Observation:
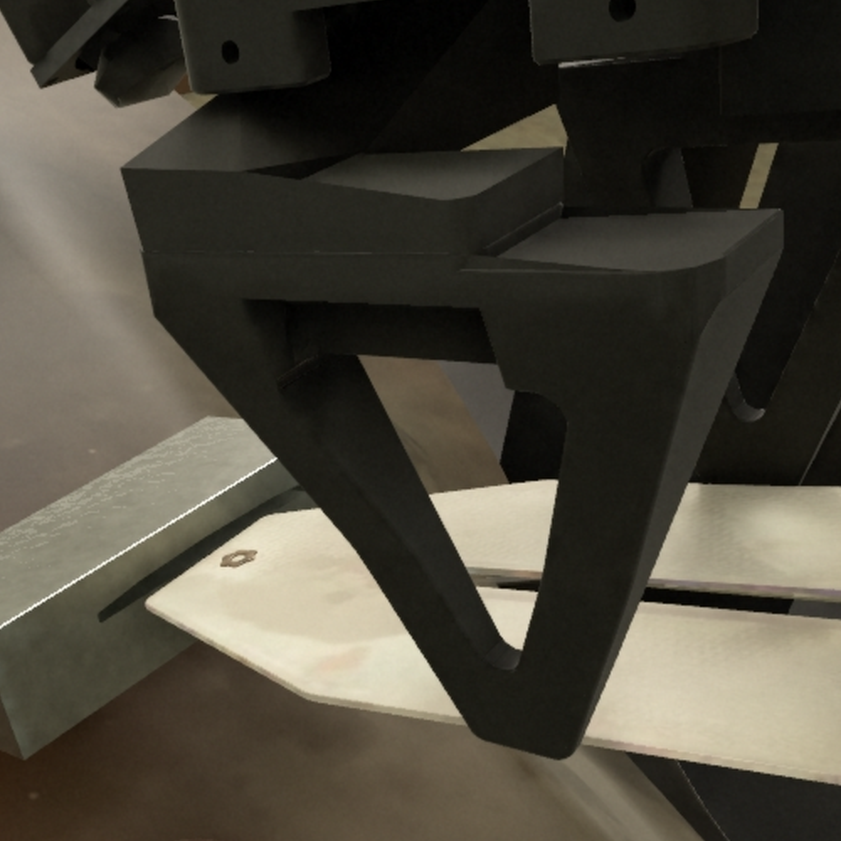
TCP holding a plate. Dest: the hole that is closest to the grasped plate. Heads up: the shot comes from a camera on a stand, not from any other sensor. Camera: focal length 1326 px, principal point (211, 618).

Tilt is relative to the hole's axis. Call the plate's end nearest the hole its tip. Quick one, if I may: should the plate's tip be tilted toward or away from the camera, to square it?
Away

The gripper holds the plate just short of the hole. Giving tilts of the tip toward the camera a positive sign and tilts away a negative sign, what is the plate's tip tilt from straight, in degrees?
+4°

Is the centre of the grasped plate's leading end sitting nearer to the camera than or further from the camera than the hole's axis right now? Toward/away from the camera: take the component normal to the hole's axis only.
Nearer

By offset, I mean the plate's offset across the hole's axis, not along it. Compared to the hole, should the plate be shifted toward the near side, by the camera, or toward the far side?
Toward the far side, 5 mm.

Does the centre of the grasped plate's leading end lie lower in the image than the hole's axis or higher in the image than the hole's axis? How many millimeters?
Lower, 3 mm
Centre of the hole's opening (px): (207, 545)
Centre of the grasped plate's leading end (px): (202, 561)
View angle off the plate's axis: 47°
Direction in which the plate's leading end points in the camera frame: [-0.74, -0.06, 0.67]
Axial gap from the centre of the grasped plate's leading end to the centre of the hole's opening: 5 mm
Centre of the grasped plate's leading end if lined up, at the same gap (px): (223, 548)
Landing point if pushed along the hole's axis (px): (185, 558)
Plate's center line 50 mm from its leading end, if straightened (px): (395, 599)
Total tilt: 7°
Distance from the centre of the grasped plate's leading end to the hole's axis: 6 mm
